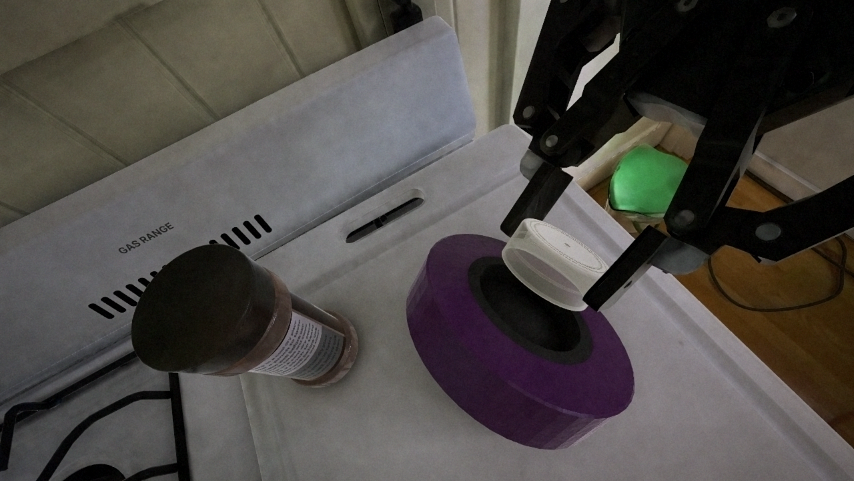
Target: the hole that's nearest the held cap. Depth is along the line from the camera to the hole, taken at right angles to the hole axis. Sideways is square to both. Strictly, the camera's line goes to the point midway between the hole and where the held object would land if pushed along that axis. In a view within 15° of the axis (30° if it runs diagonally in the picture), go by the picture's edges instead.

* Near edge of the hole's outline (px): [510, 327]
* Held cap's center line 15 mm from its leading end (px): [562, 250]
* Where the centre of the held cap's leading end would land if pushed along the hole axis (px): [536, 284]
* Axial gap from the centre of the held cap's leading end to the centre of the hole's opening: 5.5 mm
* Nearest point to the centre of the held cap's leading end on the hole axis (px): [537, 293]
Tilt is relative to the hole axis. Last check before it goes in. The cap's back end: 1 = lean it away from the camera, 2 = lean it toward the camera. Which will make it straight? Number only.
2
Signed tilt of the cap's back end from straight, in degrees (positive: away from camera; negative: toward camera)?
+4°
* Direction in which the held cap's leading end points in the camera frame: [-0.43, 0.80, 0.43]
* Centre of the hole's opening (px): [529, 302]
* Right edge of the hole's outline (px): [579, 342]
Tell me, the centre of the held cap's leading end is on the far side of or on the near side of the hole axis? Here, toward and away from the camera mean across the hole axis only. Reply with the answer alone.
Far side
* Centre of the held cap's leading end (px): [543, 276]
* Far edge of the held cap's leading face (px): [552, 265]
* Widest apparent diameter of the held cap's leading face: 101 px
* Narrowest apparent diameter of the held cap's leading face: 33 px
